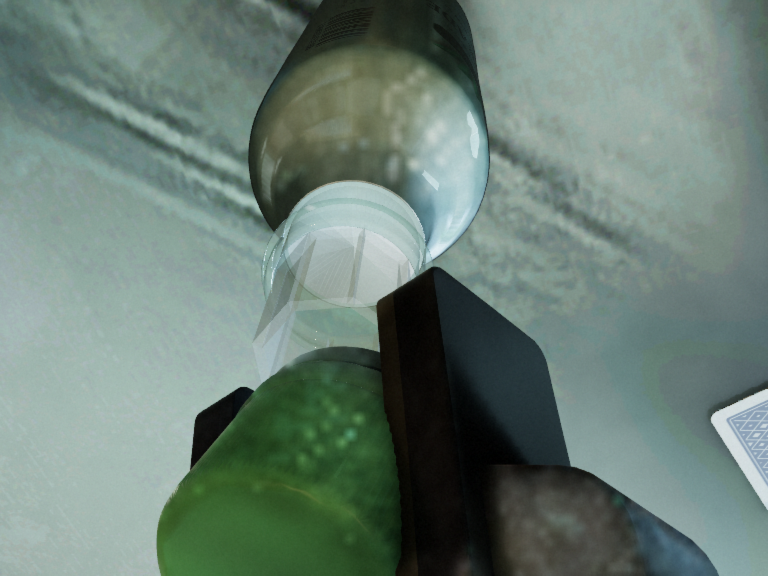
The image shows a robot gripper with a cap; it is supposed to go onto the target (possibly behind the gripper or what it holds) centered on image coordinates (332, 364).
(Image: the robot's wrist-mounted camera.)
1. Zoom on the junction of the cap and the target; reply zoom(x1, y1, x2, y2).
zoom(120, 136, 560, 576)
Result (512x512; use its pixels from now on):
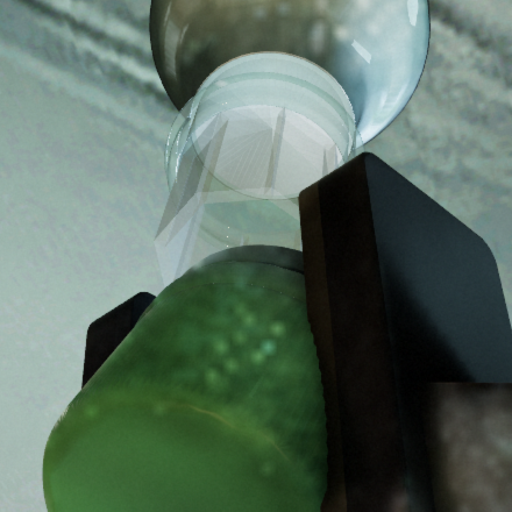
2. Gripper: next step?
Tilt the cap's tail end 15° right and 3° farther from the camera, pivoting on its leading end. Shift the cap 5 mm left. Then push it straight on.
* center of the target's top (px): [246, 266]
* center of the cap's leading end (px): [281, 359]
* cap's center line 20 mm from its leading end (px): [197, 503]
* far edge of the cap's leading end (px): [263, 457]
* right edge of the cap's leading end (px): [406, 399]
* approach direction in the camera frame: [0.05, -0.50, 0.87]
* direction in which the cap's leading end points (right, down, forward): [0.30, -0.39, 0.87]
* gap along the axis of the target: 15 mm
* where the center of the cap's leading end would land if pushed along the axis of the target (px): [291, 269]
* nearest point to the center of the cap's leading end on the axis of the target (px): [230, 355]
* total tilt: 16°
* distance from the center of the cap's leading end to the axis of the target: 5 mm
